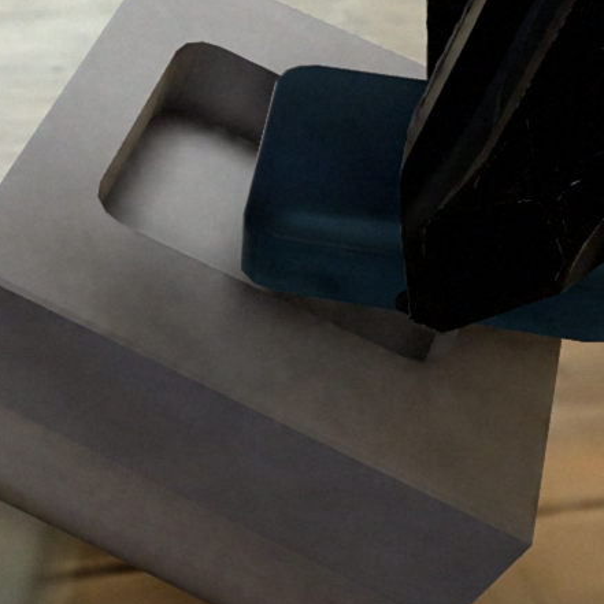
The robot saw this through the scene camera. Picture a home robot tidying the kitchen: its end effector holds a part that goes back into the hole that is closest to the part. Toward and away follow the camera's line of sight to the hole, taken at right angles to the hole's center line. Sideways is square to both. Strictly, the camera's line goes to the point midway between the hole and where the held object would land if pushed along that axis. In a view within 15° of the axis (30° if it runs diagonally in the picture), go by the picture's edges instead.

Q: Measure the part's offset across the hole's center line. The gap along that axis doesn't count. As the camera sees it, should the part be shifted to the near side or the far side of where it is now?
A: the far side
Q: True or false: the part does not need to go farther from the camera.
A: False
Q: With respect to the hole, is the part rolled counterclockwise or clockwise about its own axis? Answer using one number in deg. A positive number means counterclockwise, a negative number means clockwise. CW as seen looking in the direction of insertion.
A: 7
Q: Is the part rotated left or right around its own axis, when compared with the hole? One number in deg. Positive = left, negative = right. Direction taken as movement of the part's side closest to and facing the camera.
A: -7
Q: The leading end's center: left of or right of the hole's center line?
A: right
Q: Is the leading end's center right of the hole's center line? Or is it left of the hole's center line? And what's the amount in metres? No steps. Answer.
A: 0.020 m right
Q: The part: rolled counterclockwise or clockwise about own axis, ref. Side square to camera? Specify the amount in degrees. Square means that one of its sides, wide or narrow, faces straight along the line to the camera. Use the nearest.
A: 5° counterclockwise
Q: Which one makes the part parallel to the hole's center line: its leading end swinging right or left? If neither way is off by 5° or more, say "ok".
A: left
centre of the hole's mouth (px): (313, 191)
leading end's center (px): (444, 217)
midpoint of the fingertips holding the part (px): (433, 204)
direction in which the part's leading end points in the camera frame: [0.02, 0.80, 0.60]
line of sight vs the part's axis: 50°
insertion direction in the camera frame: [-0.22, 0.69, 0.69]
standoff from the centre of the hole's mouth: 0.011 m
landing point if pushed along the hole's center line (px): (415, 261)
